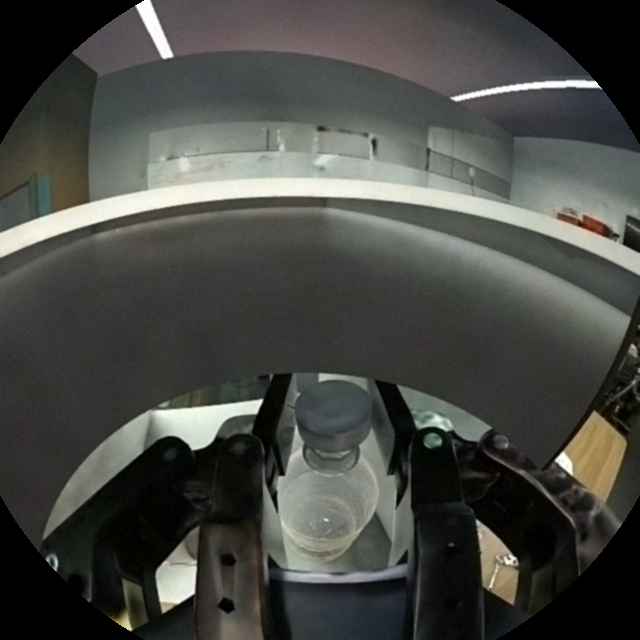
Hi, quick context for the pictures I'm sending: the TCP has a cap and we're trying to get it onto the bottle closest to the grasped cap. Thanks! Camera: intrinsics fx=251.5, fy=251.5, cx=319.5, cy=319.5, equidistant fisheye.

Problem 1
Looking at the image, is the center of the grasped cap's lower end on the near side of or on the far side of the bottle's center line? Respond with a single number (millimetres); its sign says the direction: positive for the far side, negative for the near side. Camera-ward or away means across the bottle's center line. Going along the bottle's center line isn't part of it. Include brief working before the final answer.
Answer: Lower end at (334, 423), bottle at (332, 441)
Gap along the axis ≈ 19.6 mm
Pushed straight on, it lands at (331, 450)
Its miss has a component of 9.7 px to the near side
Scale that way ≈ 1.82 px/mm
Offset = 9.7 / 1.82 = 5.3 mm
Answer: -5.3

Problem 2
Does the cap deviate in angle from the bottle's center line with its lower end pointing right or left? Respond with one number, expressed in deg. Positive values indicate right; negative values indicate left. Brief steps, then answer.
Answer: Lower end at (334, 423)
10 mm back along its center line: (333, 405)
If it were straight, that would be at (336, 406)
The difference has a component of 3.2 px left
At about 2.84 px/mm, that's 3.2 / 2.84 = 1.1 mm
Its top leans asin(1.1 / 10) = 6° that way, so its lower end points right
Answer: 6

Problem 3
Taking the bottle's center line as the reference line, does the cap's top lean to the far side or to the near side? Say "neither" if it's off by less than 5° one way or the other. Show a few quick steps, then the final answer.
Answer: If it were straight, the cap would be seen about 39° from end-on
It's seen about 40° from end-on
Its top leans 40 - 39 = 1° to the far side, so its lower end points to the near side
Answer: neither
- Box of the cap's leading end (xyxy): [297, 398, 371, 453]
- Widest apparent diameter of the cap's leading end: 73 px
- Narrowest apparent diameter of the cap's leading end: 54 px
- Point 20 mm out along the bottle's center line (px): (335, 412)
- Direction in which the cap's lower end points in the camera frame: [0.08, 0.90, 0.44]
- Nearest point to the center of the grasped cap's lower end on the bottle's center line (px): (335, 413)
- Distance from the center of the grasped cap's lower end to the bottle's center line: 5.3 mm
